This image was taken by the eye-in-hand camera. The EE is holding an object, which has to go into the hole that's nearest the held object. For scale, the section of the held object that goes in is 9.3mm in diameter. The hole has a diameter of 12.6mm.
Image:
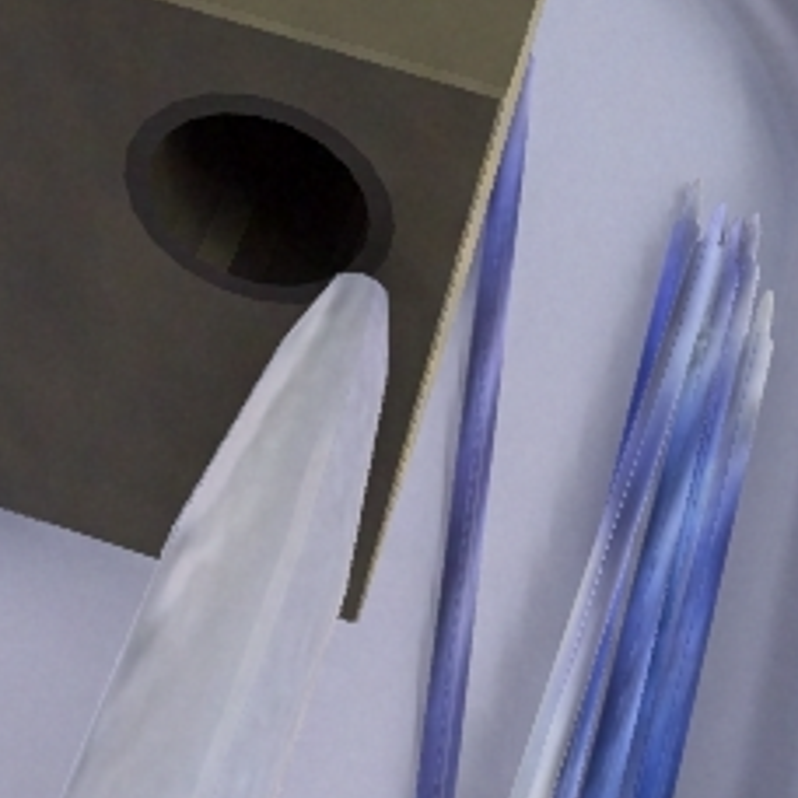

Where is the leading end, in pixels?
(360, 291)
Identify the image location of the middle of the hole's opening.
(257, 202)
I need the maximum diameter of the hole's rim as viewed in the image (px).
230 px
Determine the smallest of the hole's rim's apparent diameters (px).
160 px
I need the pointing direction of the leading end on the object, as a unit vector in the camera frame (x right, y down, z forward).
[0.32, -0.73, 0.60]
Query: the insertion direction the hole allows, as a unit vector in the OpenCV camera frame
[0.29, -0.64, 0.71]
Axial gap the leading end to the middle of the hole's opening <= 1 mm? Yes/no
yes
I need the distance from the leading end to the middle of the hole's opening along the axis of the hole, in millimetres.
0.7 mm
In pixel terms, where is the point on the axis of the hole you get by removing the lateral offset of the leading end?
(253, 210)
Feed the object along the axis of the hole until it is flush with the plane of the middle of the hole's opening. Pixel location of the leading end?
(363, 282)
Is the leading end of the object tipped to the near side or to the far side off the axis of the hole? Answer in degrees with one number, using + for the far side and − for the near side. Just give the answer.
-8
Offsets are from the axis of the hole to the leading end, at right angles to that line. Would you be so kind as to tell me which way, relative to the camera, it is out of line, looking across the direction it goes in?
Away from the camera
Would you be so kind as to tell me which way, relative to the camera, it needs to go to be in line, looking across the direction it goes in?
Toward the camera
